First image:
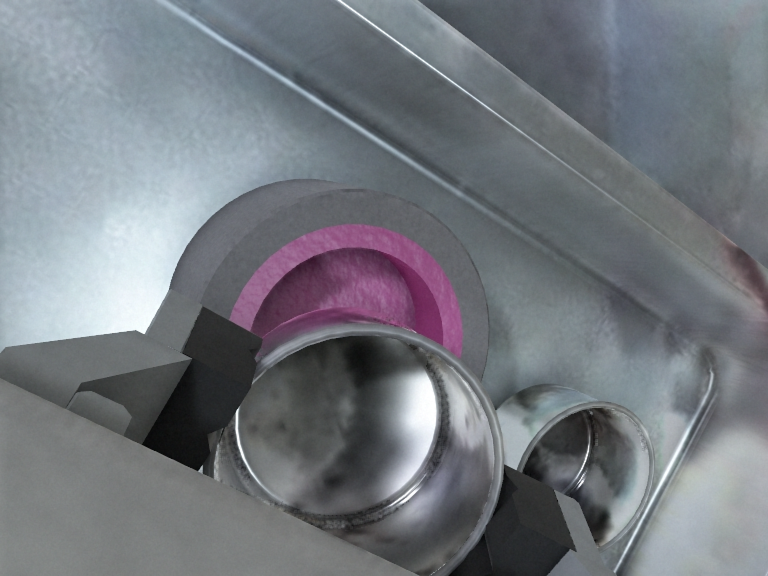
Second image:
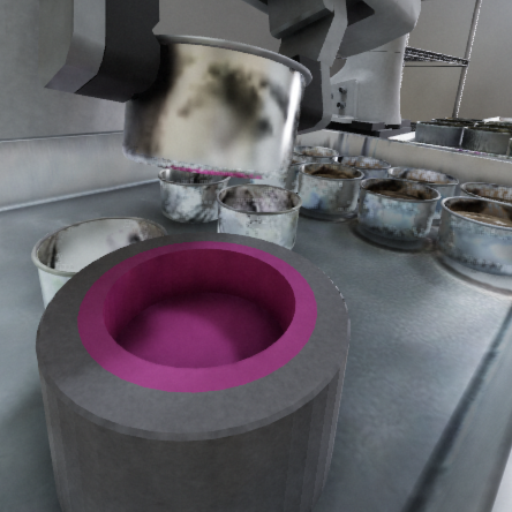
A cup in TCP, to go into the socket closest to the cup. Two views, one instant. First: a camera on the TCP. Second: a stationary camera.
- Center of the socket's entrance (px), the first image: (349, 350)
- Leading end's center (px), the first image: (339, 418)
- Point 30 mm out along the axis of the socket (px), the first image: (408, 395)
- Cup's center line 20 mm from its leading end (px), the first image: (355, 463)
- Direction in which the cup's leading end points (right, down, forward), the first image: [-0.17, -0.17, 0.97]
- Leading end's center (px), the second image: (207, 167)
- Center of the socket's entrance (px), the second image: (202, 292)
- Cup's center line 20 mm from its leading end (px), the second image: (218, 83)
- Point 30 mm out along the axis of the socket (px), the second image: (204, 165)
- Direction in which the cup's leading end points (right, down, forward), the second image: [-0.13, 0.99, 0.08]
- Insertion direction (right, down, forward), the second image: [-0.05, 0.96, 0.27]
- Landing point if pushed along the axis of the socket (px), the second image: (206, 265)
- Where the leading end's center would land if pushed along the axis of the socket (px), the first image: (297, 374)

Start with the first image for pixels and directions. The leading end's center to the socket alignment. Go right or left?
Right

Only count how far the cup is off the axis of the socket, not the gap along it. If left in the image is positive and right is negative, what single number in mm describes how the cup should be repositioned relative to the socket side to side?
-11.1 mm

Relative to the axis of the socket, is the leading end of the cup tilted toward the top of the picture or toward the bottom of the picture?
Down

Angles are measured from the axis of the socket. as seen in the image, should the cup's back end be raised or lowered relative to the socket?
it should be lowered.

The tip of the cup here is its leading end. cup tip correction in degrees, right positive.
-12

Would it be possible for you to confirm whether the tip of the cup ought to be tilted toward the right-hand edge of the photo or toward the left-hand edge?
It ought to be tilted toward the left-hand edge.

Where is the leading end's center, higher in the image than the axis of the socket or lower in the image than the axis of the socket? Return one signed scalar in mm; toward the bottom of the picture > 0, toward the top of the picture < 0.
3.8

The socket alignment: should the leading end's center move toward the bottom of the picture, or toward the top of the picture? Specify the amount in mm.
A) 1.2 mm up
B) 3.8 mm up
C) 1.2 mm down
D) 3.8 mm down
B

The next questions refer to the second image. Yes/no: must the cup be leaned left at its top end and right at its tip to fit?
yes

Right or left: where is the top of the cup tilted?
right
